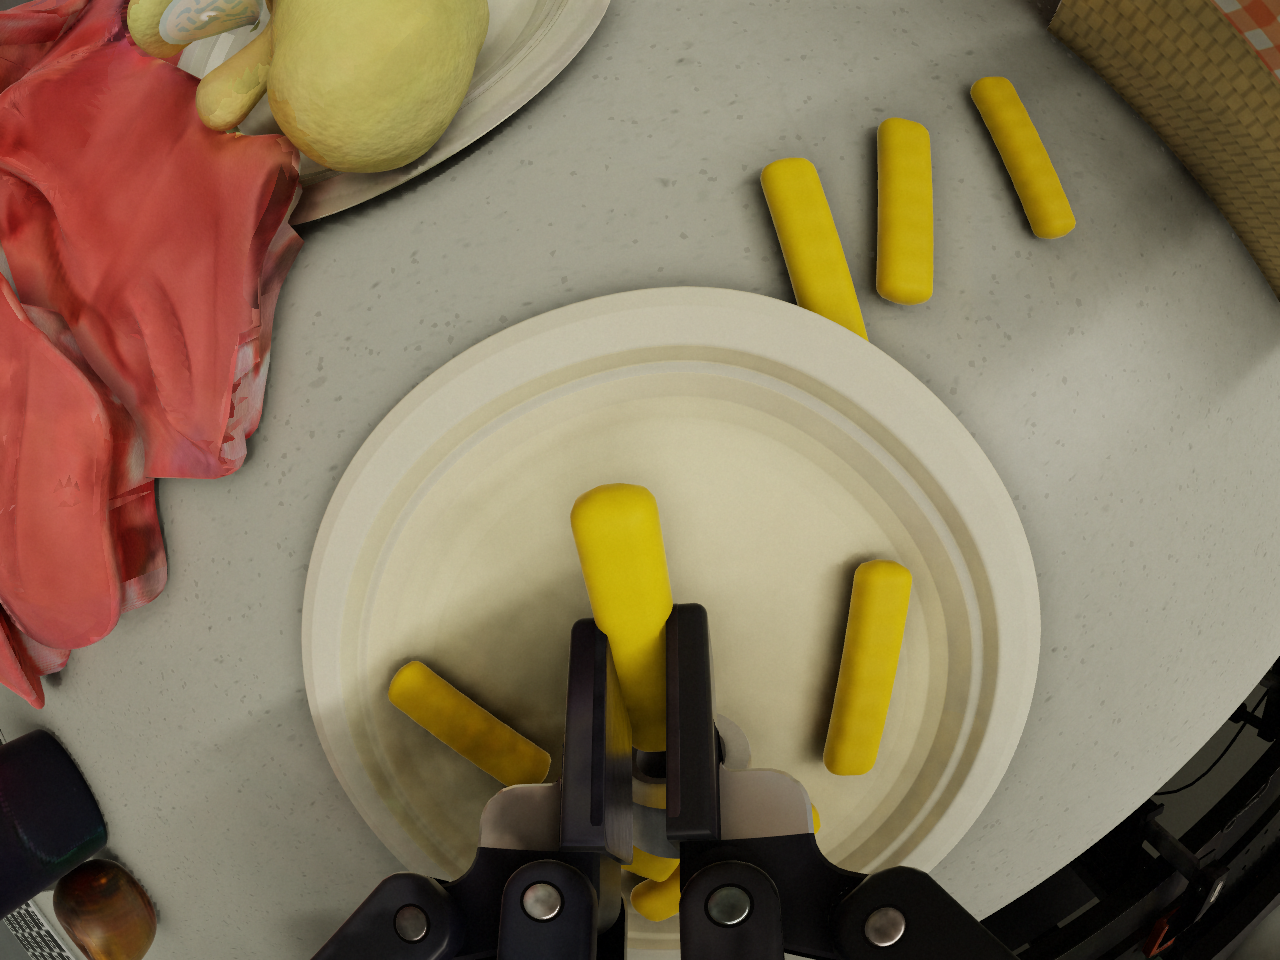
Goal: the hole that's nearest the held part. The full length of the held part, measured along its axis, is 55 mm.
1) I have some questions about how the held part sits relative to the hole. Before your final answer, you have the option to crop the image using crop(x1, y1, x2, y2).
crop(490, 520, 790, 820)
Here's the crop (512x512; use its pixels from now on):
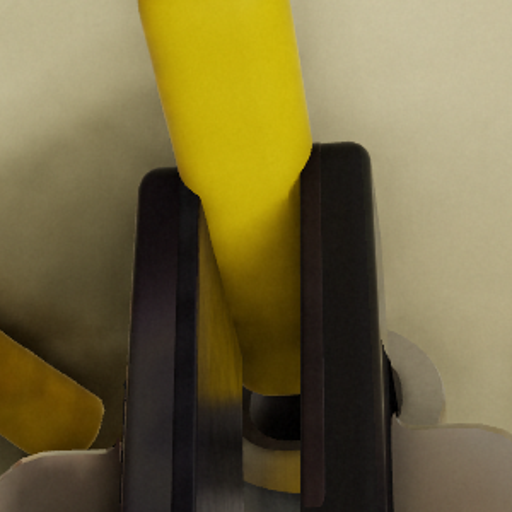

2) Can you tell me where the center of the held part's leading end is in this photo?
(292, 374)

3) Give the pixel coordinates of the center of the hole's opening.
(317, 399)

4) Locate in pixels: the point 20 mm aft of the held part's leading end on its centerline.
(266, 254)

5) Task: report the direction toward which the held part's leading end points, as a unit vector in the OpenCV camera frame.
[0.15, 0.89, 0.42]

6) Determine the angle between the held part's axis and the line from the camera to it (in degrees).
39

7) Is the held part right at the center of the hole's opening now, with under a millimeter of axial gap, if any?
no

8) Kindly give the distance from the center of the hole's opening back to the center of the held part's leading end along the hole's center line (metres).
0.005

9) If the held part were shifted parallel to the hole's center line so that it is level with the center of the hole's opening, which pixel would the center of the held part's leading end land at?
(297, 404)

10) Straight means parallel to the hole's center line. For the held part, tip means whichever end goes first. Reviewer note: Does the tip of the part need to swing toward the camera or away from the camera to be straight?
The tip needs to swing 8° toward the camera.

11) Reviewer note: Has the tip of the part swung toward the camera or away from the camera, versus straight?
The tip has swung 8° away from the camera.

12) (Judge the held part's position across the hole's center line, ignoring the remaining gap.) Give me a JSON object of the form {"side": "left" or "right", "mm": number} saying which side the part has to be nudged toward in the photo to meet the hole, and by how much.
{"side": "right", "mm": 2}

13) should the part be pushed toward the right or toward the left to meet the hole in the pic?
toward the right

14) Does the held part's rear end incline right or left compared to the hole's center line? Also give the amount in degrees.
2° left

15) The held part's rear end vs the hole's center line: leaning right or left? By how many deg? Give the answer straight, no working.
2° left

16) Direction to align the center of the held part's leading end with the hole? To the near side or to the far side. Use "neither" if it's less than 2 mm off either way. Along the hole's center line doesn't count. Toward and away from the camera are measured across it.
neither
